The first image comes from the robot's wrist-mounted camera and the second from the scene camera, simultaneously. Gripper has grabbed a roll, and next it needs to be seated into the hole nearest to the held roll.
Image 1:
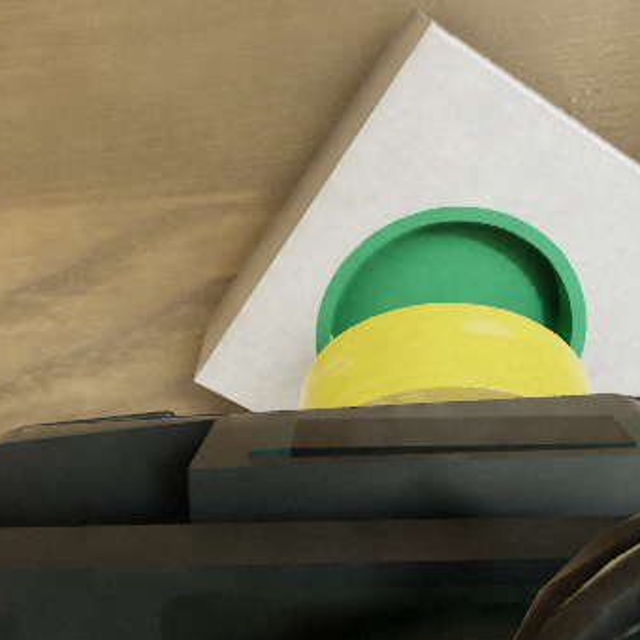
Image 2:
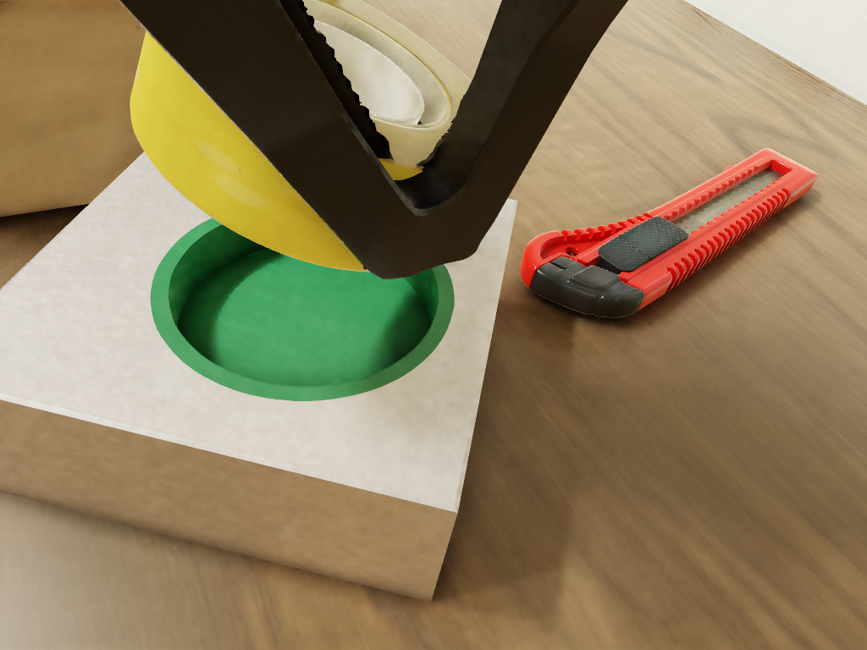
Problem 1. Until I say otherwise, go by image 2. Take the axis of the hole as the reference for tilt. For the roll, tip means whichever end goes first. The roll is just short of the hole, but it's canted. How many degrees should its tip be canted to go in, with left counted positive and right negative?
-21°
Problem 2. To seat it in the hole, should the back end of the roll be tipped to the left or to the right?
left
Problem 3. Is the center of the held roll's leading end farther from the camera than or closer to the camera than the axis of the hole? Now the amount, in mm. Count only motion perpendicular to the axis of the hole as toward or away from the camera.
Closer, 7.1 mm
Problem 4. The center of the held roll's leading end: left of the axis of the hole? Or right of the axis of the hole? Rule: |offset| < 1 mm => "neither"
neither
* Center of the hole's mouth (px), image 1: (453, 335)
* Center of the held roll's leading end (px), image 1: (445, 404)
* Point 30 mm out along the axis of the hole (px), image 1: (476, 401)
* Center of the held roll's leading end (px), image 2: (304, 157)
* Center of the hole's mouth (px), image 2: (307, 284)
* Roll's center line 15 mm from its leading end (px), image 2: (339, 79)
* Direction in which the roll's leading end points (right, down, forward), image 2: [-0.47, 0.66, 0.58]
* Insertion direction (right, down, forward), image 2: [-0.13, 0.71, 0.70]
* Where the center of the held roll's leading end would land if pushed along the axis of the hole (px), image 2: (305, 307)
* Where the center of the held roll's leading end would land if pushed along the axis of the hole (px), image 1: (424, 327)
